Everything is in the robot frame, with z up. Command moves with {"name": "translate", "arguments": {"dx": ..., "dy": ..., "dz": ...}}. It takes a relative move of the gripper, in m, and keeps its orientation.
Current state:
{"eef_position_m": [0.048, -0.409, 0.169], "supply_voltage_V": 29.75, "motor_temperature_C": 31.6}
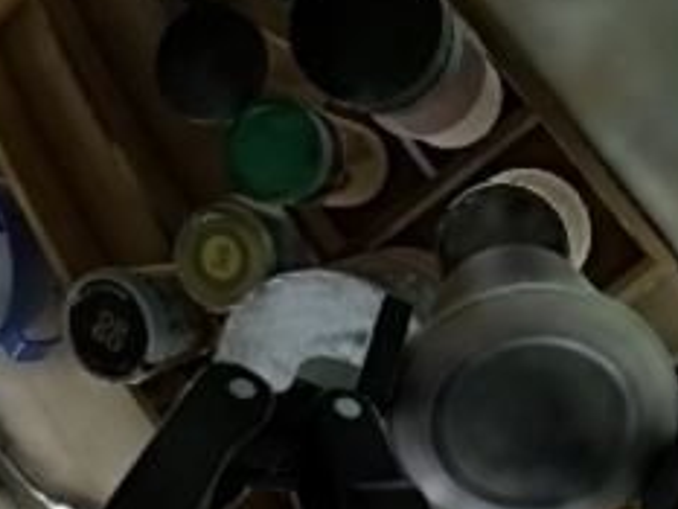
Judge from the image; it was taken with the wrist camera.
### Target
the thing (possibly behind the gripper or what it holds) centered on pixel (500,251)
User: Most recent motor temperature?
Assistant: 31.6 C
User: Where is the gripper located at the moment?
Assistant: [0.048, -0.409, 0.169]
